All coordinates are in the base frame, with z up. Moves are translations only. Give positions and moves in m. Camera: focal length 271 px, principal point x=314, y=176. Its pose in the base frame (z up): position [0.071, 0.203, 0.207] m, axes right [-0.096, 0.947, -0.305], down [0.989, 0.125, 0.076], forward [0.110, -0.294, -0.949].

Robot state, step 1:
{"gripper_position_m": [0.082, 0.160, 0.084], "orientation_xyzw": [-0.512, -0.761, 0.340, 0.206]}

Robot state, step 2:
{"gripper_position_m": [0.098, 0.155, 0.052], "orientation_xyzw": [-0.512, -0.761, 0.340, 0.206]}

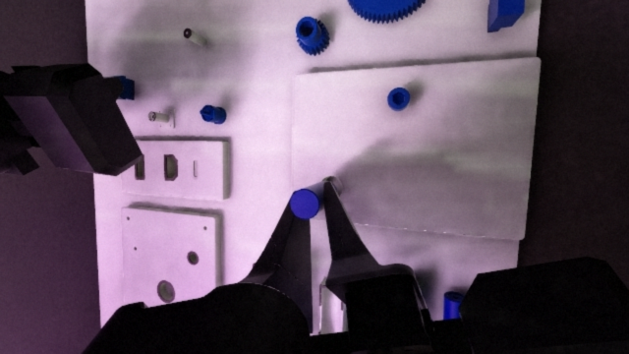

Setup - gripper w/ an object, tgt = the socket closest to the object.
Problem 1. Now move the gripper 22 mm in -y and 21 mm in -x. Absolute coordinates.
[0.077, 0.133, 0.052]
